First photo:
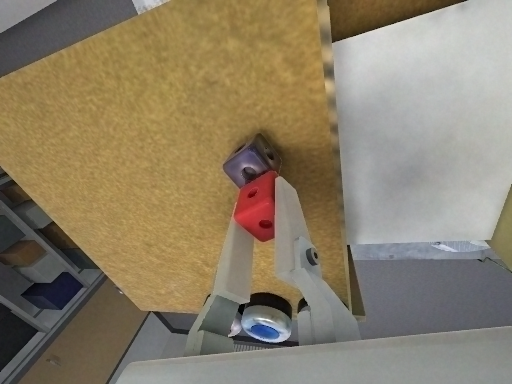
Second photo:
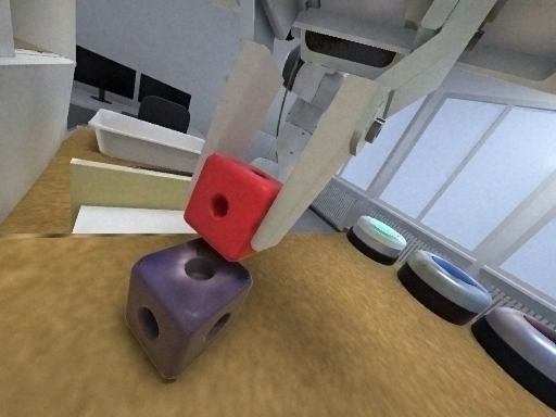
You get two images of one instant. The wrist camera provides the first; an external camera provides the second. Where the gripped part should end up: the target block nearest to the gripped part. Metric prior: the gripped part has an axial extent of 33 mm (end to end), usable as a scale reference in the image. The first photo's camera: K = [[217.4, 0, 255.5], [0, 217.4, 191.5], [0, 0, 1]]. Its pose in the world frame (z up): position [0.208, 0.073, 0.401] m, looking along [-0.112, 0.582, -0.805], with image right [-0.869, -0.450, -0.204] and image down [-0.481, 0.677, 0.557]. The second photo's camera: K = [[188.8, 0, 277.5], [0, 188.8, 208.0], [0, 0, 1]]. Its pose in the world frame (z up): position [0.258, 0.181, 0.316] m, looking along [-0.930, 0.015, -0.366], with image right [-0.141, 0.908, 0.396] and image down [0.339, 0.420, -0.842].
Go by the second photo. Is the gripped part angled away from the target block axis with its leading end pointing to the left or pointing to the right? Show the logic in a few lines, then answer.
Leading end at (229, 235)
30 mm back along its center line: (256, 180)
If it were straight, that would be at (250, 180)
The difference has a component of 6.2 px to the right
At about 2.32 px/mm, that's 6.2 / 2.32 = 2.7 mm
Its back end leans asin(2.7 / 30) = 5° that way, so its leading end points to the left
So: Left
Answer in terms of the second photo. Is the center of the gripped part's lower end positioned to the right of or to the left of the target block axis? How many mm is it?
6.4 mm right
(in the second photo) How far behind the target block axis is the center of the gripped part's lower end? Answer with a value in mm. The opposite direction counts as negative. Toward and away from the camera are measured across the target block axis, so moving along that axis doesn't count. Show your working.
The second photo: leading end at (229, 235), target block at (201, 267)
The first photo: leading end at (269, 191), target block at (248, 174)
Let g be the gap along the axis, d the offset away from the second photo's camera, and s the offset to the right in the second photo
s ≈ 6.4 mm
In the second photo it looks 16.7 mm out along the axis: 0.71 g + 0.7 d - 0.04 s = 16.7
In the first photo it looks 20.2 mm across the axis (right is positive): 0.99 d + 0.15 s = 20.2
Solving: g = 4.7 mm, d = 19.4 mm
So: 19.4
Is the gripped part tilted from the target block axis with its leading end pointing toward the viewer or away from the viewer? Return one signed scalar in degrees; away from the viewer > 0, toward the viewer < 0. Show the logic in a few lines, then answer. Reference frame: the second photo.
If it were straight, the gripped part would be seen about 56° from end-on
It's seen about 63° from end-on
Its back end leans 63 - 56 = 7° away from the viewer, so its leading end points toward the viewer
So: -7
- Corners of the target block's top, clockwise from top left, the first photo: (220, 168), (251, 146), (277, 179), (246, 197)
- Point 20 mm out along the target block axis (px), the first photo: (242, 188)
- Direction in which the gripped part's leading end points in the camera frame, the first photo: [0.11, -0.66, 0.75]
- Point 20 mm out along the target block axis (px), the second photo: (215, 226)
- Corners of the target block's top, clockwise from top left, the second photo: (132, 257), (208, 233), (256, 275), (190, 327)
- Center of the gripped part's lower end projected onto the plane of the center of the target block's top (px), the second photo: (226, 243)
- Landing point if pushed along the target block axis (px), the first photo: (269, 188)
